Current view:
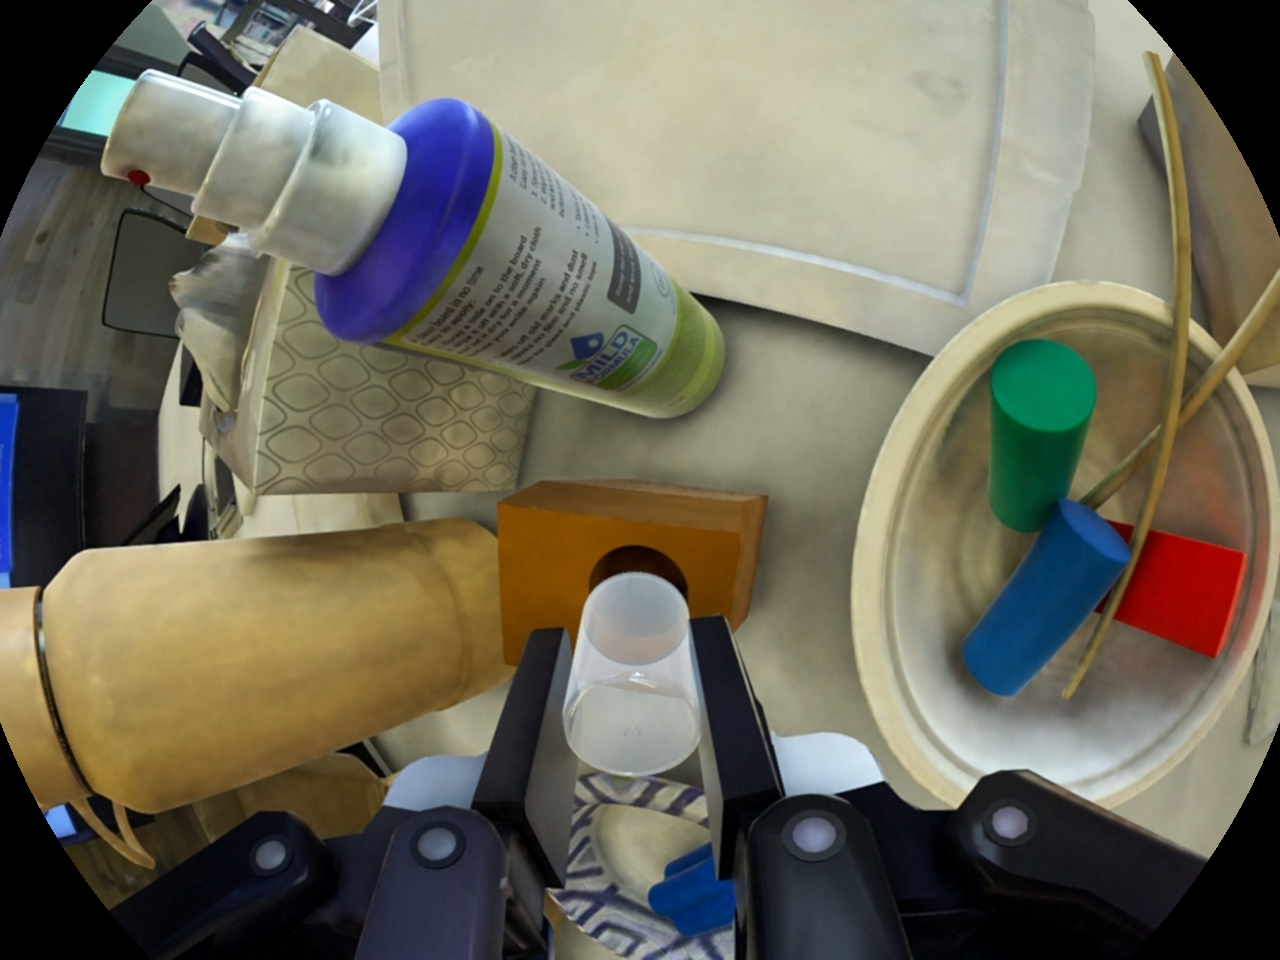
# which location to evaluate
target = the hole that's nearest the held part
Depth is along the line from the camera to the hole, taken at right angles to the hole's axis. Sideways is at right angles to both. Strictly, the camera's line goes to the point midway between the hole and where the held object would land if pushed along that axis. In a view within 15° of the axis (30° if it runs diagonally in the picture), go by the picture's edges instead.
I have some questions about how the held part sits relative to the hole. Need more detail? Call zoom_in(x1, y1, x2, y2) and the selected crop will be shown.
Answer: zoom_in(460, 420, 790, 750)
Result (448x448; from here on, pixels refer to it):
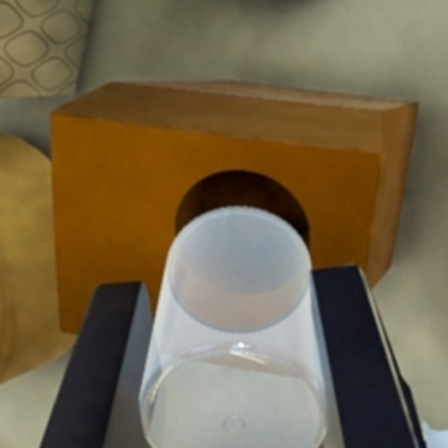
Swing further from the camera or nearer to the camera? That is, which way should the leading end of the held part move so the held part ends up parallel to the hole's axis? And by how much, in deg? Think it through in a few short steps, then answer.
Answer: Leading end at (238,272)
30 mm back along its center line: (235,387)
If it were straight, that would be at (186,385)
The difference has a component of 15.5 px nearer to the camera
At about 6.24 px/mm, that's 15.5 / 6.24 = 2.5 mm
Its tail end leans asin(2.5 / 30) = 5° that way, so its leading end points further from the camera
So: Nearer, 5°
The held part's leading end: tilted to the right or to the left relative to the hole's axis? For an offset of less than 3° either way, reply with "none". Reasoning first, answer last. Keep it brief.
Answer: Leading end at (238,272)
30 mm back along its center line: (235,387)
If it were straight, that would be at (186,385)
The difference has a component of 44.0 px to the right
At about 8.46 px/mm, that's 44.0 / 8.46 = 5.2 mm
Its tail end leans asin(5.2 / 30) = 10° that way, so its leading end points to the left
So: Left
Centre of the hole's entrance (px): (241,234)
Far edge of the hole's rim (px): (216,287)
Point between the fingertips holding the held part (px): (234,343)
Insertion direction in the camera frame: [0.20, -0.19, 0.96]
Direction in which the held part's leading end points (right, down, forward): [0.01, -0.18, 0.98]
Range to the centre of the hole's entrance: 11.5 cm
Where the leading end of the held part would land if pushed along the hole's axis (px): (254,237)
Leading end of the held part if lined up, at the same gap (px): (223,269)
